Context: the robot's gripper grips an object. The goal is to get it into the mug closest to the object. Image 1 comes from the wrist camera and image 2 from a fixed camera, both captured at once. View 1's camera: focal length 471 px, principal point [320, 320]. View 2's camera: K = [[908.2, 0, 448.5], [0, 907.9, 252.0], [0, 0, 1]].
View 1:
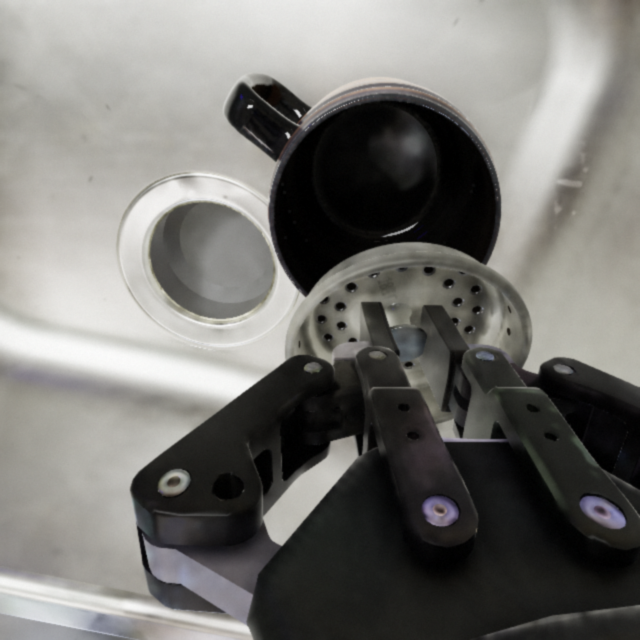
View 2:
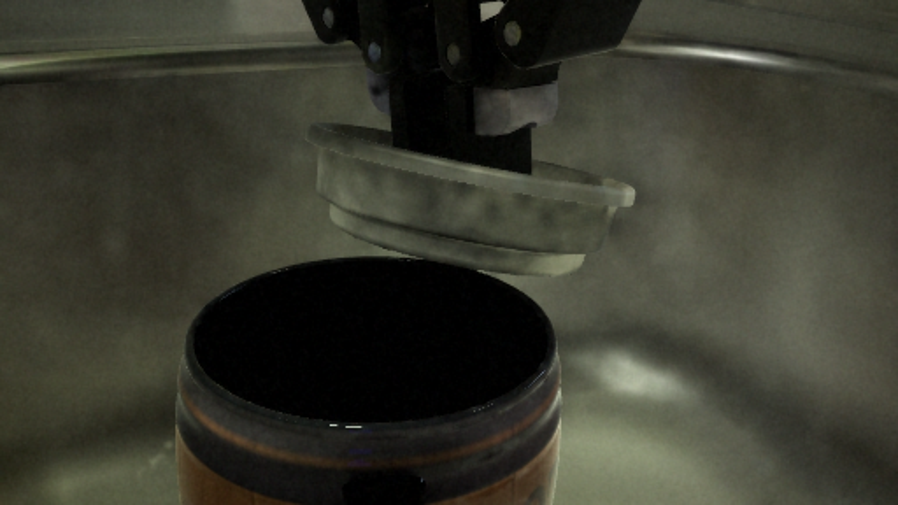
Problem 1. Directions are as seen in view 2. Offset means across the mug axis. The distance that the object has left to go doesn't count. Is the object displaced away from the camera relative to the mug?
Yes

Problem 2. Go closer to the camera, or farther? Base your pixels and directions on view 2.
Closer.

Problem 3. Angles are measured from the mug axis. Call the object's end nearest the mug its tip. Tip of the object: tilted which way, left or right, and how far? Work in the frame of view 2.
9.1° to the left

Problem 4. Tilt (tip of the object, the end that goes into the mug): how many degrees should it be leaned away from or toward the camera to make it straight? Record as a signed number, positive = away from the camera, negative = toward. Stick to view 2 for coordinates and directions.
12.3°

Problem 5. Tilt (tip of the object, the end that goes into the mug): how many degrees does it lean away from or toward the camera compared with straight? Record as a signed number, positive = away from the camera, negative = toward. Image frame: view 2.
-12.3°

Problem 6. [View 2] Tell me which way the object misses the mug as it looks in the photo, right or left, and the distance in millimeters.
Right, 18.8 millimeters

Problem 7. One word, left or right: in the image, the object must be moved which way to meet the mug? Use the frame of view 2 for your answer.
left
